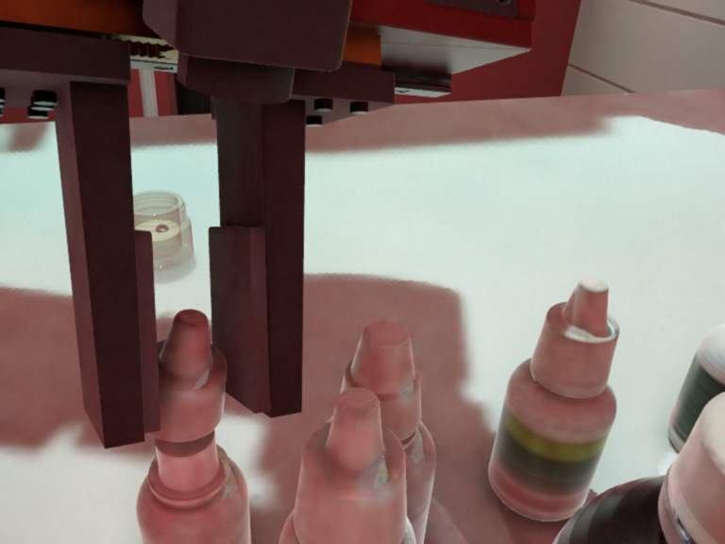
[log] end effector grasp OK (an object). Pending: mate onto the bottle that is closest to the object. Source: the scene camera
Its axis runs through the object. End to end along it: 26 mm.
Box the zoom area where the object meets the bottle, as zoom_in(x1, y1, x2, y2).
zoom_in(50, 300, 270, 520)
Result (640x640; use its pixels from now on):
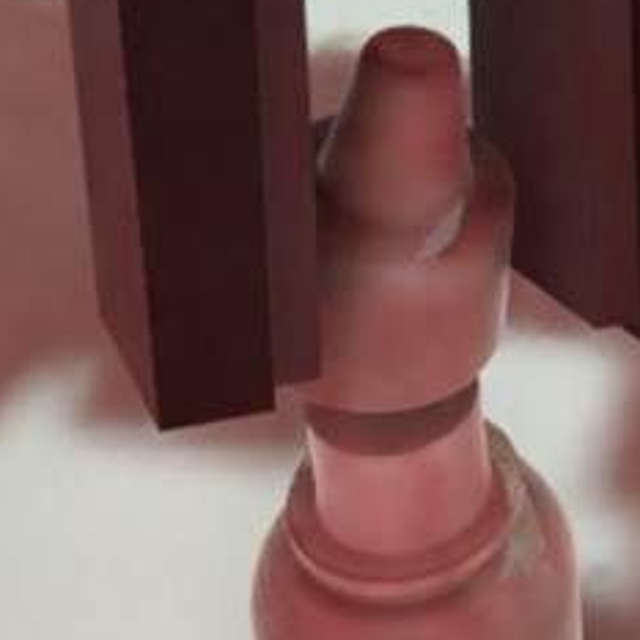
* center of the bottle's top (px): (392, 391)
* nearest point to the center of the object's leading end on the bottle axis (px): (385, 338)
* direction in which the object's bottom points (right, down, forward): [-0.24, 0.83, 0.51]

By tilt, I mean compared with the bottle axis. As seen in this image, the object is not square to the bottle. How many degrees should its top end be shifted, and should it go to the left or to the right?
11 degrees, to the left

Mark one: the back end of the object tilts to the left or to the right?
right
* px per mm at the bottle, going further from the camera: 9.5
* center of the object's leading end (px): (374, 320)
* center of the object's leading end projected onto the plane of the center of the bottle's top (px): (382, 373)

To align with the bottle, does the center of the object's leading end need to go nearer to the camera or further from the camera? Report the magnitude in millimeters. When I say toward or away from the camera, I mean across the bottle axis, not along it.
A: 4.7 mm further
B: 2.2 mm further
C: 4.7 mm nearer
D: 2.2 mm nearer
D

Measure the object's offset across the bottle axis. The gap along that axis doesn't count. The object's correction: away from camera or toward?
Toward the camera.
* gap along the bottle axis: 5.5 mm
